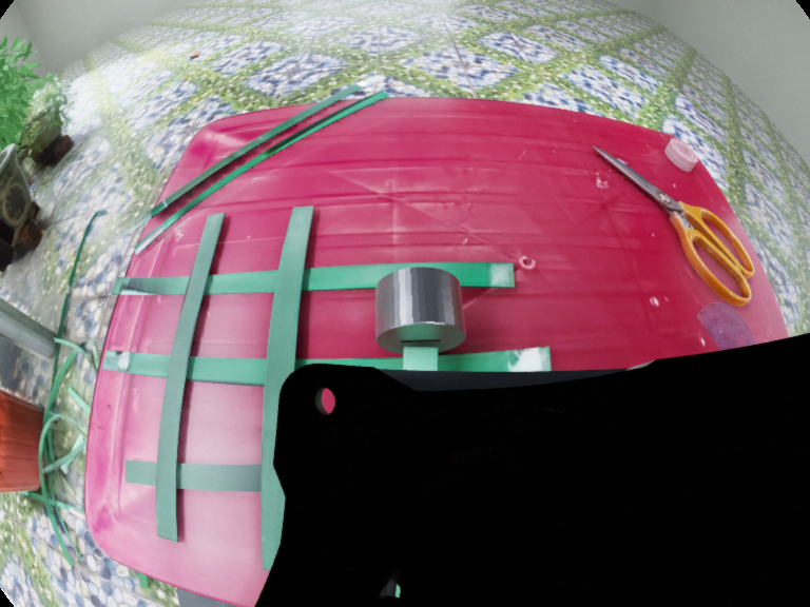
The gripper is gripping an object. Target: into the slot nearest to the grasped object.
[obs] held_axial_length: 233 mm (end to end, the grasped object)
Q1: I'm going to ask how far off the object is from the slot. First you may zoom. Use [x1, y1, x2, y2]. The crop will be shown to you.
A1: [370, 300, 480, 410]
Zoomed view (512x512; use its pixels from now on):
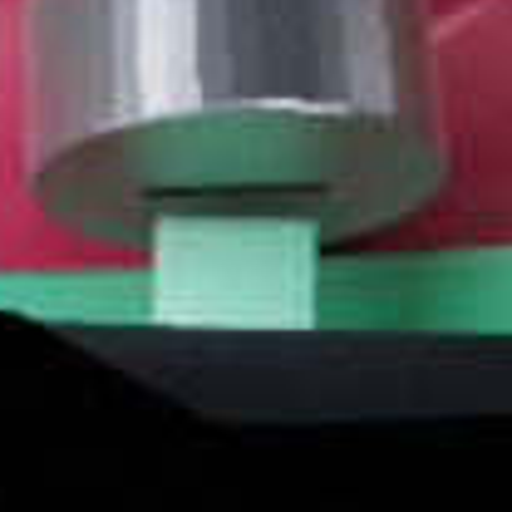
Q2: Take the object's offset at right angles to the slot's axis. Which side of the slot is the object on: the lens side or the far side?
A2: the far side
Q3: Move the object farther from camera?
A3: No
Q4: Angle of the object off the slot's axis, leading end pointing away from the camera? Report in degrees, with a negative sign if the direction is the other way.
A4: 0
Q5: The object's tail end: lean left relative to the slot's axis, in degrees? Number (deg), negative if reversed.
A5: 4
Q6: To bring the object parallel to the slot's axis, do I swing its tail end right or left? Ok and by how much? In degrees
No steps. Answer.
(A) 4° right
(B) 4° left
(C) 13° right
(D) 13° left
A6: A
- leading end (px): [236, 218]
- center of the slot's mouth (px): [237, 190]
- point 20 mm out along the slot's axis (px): [247, 390]
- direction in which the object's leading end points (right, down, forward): [0.03, -0.90, 0.44]
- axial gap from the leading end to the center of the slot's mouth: 1.5 mm
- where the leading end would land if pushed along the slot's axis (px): [235, 204]
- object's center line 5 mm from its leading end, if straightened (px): [238, 266]
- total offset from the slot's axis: 4.0 mm
